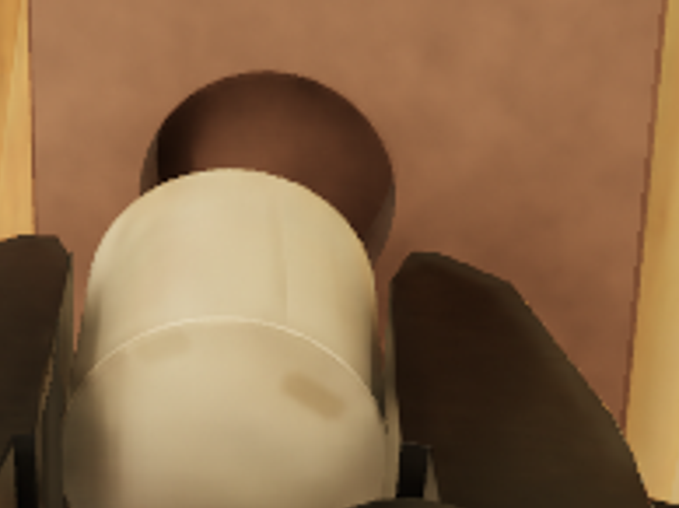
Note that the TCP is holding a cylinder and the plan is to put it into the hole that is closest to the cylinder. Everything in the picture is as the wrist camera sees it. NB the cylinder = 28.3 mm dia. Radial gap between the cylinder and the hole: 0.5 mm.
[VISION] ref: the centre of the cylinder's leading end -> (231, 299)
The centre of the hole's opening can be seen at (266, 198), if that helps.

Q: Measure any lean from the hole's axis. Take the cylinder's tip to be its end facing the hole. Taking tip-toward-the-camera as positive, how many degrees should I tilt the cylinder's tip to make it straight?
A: -8.6 degrees
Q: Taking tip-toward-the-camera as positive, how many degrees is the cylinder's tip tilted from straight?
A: 8.6 degrees
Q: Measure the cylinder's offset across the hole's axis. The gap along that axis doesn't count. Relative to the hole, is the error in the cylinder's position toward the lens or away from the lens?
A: Away from the lens
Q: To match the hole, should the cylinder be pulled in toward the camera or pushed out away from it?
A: Pulled in
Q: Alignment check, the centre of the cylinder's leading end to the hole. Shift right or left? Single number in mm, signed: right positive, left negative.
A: 1.5
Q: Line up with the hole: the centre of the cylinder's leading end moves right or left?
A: right
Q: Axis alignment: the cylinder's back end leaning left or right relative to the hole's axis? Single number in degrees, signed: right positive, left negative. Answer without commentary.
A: 4.3
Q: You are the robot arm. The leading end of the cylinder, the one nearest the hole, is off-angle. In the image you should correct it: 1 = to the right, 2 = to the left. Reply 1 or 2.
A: 1
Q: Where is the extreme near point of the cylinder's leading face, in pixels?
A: (259, 169)
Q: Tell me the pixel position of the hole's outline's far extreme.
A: (242, 317)
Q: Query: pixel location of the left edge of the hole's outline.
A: (140, 173)
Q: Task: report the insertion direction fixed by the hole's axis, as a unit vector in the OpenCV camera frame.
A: [0.06, -0.36, 0.93]
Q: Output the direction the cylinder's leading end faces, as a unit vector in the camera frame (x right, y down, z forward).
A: [0.01, -0.51, 0.86]
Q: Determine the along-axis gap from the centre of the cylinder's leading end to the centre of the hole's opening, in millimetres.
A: 30.9 mm
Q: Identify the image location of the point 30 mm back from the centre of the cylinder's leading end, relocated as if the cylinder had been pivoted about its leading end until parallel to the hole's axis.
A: (207, 413)
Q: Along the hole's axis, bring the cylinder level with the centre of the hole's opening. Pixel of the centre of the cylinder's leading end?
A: (250, 212)
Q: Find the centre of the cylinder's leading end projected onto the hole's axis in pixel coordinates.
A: (250, 283)
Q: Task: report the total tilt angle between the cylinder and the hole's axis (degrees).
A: 9.6 degrees
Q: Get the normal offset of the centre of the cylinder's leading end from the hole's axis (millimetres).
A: 2.5 mm
